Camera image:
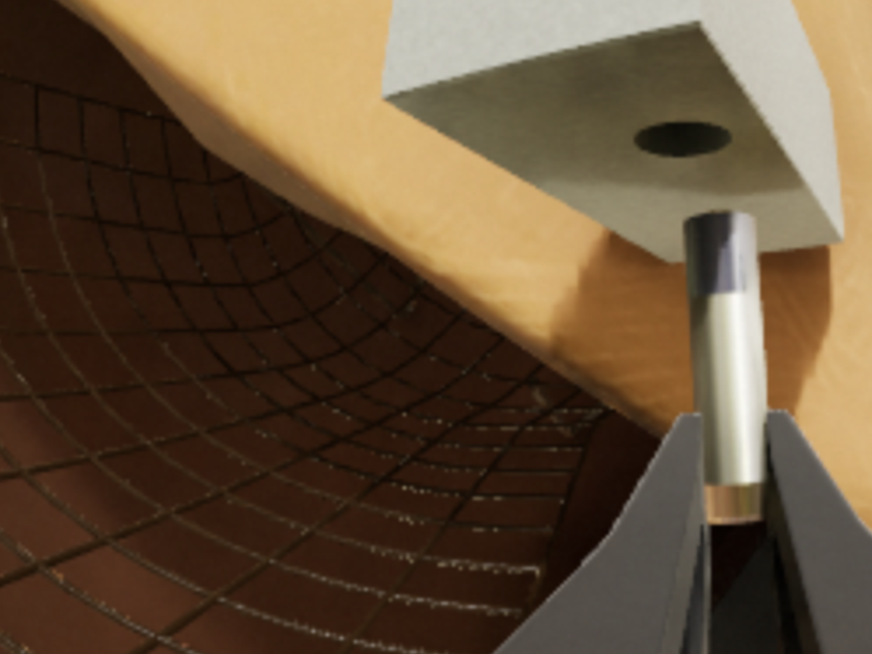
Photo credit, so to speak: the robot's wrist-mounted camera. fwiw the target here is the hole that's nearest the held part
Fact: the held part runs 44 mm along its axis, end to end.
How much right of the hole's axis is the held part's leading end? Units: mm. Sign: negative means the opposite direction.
4.6

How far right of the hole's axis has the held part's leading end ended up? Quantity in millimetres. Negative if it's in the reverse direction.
4.6

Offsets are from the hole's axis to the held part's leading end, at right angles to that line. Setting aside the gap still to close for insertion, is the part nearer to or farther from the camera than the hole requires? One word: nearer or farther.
farther

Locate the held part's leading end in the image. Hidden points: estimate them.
(718, 211)

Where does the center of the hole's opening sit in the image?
(682, 139)

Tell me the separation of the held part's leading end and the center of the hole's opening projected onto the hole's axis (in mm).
10.1

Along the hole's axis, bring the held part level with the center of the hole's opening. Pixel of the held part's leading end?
(714, 146)
